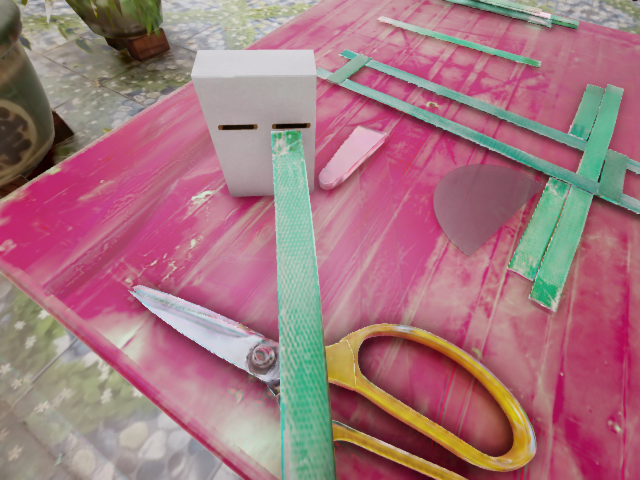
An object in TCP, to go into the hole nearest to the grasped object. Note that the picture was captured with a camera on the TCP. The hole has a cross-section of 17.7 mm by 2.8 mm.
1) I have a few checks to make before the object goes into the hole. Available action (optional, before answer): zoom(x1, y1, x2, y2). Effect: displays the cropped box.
zoom(220, 70, 360, 210)
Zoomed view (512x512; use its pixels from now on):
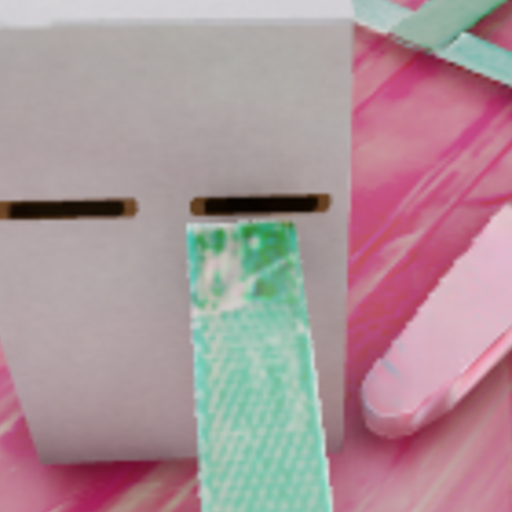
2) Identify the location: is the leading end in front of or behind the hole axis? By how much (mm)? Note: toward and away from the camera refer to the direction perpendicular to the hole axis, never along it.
In front, 5.9 mm
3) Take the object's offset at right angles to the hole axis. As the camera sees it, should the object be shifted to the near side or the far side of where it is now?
the far side
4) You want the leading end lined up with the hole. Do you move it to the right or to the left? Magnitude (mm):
Right, 3.0 mm
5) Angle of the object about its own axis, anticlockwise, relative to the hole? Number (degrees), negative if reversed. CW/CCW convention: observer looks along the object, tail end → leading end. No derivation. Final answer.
+2
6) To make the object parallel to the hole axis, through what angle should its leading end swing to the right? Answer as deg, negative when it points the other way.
+1
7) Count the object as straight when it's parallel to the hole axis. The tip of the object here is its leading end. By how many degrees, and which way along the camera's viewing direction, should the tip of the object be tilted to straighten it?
3° away from the camera
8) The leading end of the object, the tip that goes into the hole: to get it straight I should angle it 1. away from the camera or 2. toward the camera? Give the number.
1
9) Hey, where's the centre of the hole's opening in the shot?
(260, 205)
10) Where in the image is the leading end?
(241, 224)
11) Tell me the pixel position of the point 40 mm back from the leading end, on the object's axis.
(253, 445)
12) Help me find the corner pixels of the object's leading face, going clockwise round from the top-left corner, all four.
(188, 224), (293, 219), (293, 224), (188, 230)
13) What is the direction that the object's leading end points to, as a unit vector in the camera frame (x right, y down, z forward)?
[-0.09, -0.87, 0.49]
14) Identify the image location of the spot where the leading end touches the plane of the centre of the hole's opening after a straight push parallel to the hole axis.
(239, 170)
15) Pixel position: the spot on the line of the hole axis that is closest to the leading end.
(263, 258)
